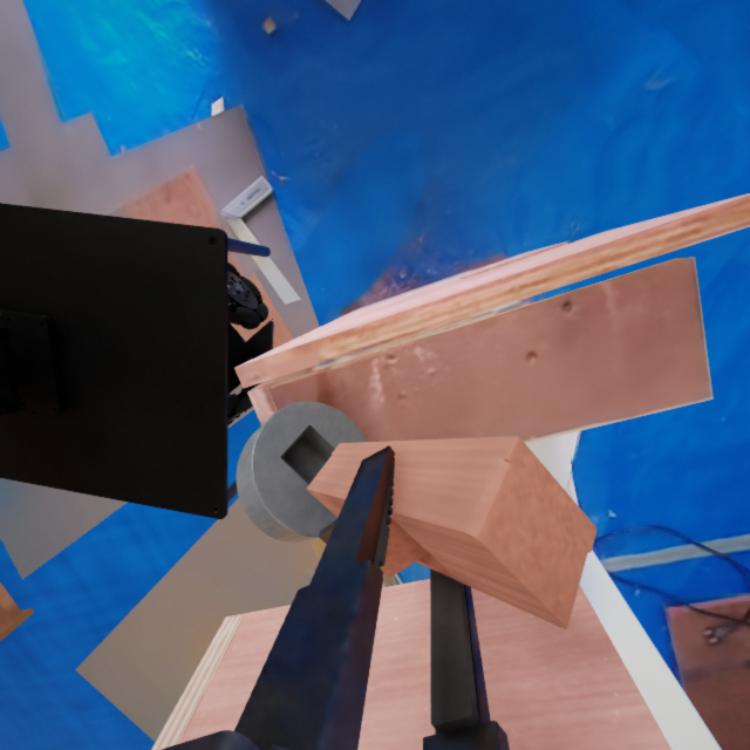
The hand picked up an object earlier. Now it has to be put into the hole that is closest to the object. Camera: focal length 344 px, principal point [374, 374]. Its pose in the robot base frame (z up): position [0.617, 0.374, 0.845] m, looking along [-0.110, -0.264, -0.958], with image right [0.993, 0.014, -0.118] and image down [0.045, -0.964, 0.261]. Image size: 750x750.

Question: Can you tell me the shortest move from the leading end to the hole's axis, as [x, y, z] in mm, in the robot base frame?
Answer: [-3.2, 16.0, -16.6]
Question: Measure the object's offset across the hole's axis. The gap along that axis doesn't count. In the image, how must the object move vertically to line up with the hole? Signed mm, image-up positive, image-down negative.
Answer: +20.3 mm
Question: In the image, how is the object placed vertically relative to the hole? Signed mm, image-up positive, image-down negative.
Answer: -20.3 mm
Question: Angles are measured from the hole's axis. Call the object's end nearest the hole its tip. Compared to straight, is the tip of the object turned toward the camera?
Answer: No
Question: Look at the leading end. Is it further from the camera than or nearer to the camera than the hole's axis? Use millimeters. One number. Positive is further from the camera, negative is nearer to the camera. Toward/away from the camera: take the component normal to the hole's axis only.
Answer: -11.4
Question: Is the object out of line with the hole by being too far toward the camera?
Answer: Yes
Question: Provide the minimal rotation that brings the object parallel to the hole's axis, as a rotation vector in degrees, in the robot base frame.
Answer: [-14, 9, 7]
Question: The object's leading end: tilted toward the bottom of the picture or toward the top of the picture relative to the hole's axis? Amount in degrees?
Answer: 13 degrees up
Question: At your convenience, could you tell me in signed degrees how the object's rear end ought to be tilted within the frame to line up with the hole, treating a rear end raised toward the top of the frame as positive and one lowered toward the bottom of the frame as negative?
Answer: +13°
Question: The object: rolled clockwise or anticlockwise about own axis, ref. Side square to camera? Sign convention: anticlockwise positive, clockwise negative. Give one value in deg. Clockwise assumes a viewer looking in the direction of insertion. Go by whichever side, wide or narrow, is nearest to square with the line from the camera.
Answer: -26
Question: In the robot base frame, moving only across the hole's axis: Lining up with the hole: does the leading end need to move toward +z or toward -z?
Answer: -z
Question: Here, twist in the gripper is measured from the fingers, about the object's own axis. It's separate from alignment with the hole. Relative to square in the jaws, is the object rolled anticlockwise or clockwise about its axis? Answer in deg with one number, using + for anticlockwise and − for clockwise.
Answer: 10
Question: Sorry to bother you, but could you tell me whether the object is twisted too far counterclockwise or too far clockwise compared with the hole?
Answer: Counterclockwise
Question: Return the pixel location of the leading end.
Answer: [350, 489]
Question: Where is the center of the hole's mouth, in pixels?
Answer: [319, 463]
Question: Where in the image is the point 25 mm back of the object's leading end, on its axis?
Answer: [374, 494]
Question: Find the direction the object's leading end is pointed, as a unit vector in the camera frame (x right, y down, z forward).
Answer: [-0.51, 0.18, 0.84]
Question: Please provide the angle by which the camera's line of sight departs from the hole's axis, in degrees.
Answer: 31
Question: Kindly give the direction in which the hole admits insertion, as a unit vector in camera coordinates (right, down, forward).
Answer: [-0.57, 0.45, 0.69]
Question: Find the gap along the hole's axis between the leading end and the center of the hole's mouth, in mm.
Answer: 35.8
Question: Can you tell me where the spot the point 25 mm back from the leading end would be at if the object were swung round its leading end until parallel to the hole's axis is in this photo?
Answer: [378, 477]
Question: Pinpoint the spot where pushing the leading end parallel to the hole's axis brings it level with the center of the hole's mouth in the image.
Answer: [318, 502]
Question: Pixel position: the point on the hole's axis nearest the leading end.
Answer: [349, 445]
